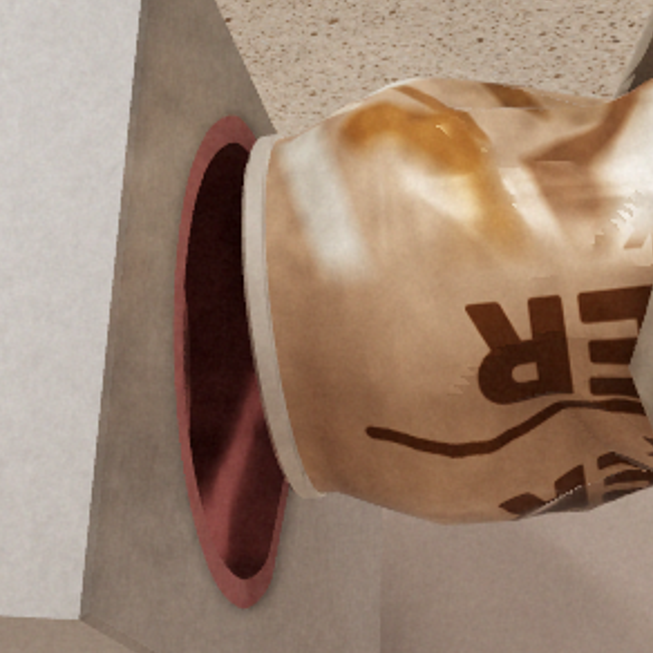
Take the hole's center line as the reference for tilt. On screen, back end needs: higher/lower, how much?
Lower, 4°

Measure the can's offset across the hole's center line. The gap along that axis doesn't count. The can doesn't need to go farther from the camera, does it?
No, it doesn't.

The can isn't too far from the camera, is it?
Yes, it is.

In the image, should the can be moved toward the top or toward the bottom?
Bottom

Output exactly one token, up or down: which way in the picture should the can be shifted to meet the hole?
down

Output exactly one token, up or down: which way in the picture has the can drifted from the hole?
up

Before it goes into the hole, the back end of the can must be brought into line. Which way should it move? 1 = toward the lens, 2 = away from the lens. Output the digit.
1

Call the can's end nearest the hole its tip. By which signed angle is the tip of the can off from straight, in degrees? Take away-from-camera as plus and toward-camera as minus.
-2°

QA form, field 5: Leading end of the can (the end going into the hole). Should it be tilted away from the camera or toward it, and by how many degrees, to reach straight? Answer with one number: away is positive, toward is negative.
2°
